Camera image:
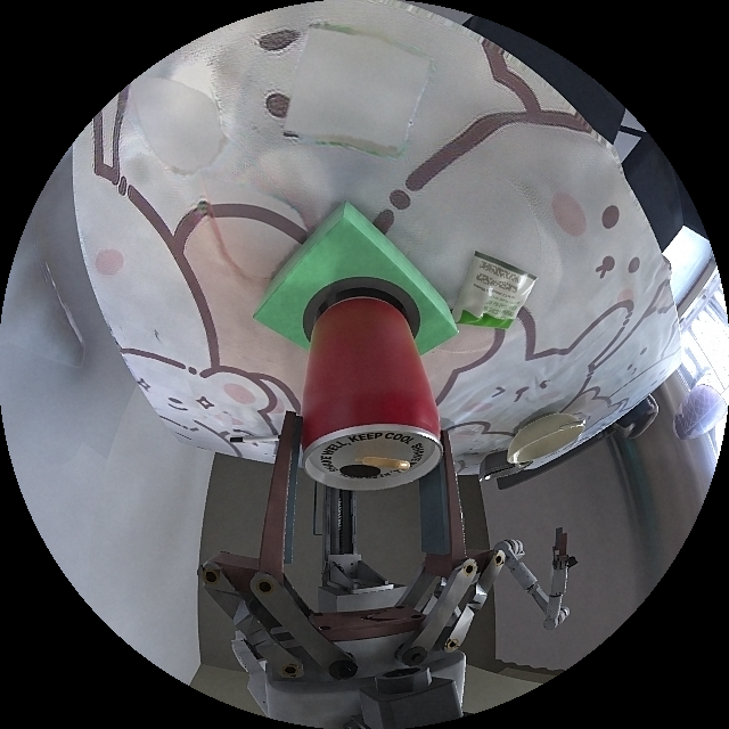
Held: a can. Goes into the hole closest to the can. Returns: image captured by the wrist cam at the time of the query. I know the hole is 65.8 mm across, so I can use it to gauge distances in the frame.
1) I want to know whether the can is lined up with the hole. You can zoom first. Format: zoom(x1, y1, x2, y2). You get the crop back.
zoom(250, 260, 580, 590)
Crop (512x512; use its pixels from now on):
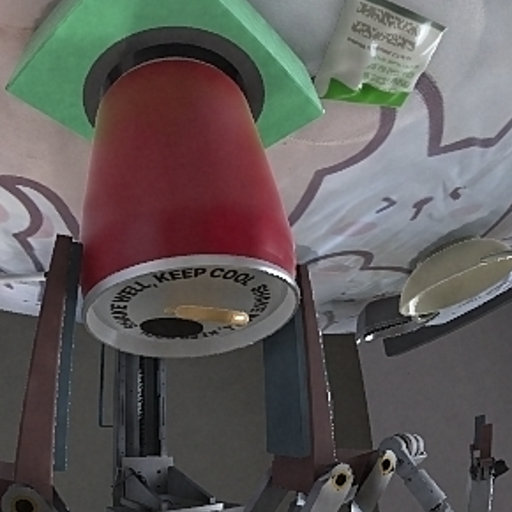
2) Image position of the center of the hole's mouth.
(173,105)
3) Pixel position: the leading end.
(172,122)
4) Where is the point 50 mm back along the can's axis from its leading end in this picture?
(181,213)
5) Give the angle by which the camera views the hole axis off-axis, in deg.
42°
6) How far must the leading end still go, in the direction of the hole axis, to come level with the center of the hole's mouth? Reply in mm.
11.5 mm
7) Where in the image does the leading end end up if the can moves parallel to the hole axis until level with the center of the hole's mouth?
(172,104)
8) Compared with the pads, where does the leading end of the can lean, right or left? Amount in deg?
0°
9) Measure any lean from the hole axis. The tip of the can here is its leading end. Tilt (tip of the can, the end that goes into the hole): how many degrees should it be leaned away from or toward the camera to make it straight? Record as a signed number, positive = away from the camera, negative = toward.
-8°
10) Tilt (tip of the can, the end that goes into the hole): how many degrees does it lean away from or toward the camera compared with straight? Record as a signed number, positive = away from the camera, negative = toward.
8°
